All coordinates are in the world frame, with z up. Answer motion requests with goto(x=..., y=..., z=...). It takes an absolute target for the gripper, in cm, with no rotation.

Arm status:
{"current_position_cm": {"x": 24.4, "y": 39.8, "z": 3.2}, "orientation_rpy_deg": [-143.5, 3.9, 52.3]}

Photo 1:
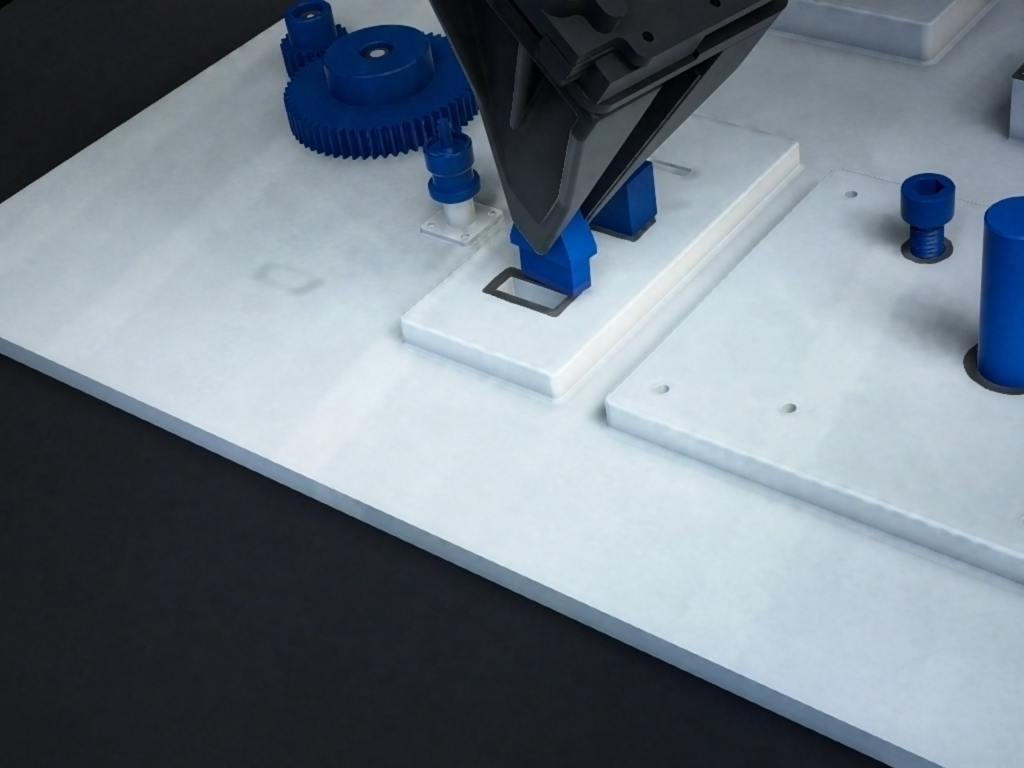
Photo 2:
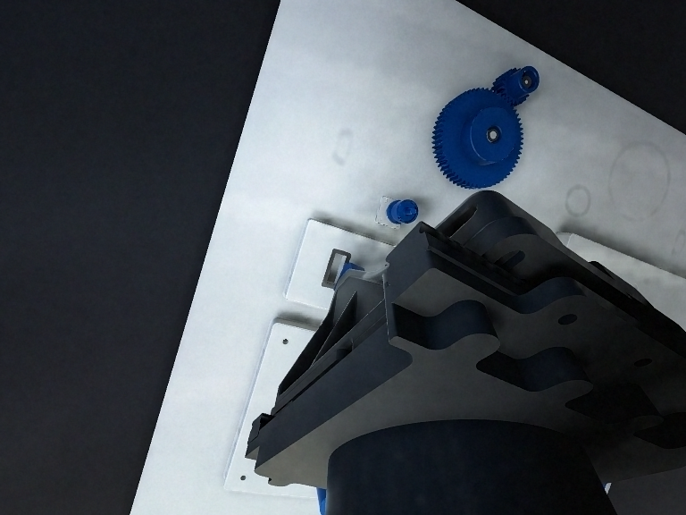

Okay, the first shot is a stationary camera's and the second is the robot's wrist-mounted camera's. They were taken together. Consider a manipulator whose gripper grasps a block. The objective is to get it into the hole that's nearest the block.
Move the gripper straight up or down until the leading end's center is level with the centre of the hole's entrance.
goto(x=24.4, y=39.8, z=3.1)
